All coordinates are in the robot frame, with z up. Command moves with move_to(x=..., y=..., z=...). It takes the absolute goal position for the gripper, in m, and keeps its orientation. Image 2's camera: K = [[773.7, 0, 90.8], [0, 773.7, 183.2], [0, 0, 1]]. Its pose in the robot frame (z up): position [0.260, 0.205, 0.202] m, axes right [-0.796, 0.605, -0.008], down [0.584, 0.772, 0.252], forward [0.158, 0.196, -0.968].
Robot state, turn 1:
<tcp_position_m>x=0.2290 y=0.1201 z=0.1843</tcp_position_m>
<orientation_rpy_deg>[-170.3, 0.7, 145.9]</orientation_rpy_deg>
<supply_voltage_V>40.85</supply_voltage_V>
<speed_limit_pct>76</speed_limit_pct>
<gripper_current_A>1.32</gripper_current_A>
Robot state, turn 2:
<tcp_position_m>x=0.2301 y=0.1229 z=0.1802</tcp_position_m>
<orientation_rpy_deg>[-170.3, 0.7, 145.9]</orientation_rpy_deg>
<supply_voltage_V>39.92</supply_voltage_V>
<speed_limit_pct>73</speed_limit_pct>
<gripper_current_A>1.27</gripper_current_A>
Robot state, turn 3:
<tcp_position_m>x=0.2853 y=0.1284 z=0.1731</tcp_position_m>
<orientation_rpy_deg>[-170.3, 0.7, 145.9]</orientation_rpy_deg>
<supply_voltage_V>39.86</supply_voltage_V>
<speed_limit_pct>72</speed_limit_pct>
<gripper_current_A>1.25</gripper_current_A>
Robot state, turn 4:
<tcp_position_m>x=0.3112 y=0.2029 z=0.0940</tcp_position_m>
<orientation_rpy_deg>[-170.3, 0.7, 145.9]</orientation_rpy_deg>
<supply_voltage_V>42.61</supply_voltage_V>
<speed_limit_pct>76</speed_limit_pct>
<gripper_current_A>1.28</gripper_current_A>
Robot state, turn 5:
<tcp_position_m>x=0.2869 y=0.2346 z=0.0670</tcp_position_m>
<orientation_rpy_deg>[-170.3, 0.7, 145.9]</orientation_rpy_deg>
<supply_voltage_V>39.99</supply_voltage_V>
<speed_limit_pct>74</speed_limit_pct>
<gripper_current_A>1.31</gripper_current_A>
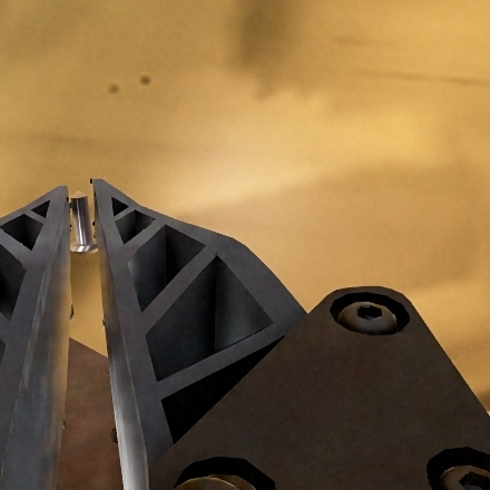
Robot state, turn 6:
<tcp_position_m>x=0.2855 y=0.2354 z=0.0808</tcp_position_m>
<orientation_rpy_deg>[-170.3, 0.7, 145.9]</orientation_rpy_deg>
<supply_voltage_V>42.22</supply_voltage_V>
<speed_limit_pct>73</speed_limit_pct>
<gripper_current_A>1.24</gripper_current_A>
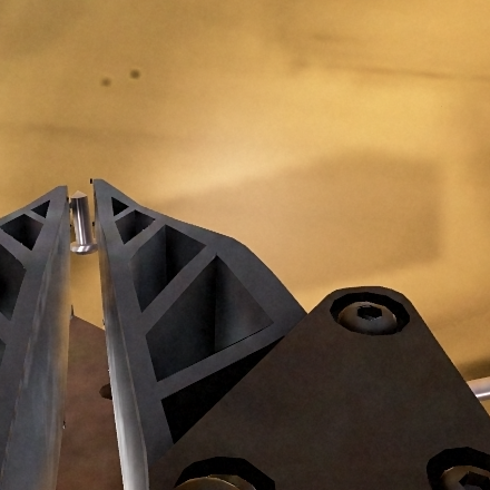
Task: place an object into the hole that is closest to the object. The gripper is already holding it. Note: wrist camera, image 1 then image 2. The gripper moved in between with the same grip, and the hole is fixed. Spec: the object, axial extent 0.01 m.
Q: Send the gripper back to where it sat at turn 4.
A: move_to(x=0.3112, y=0.2029, z=0.0940)
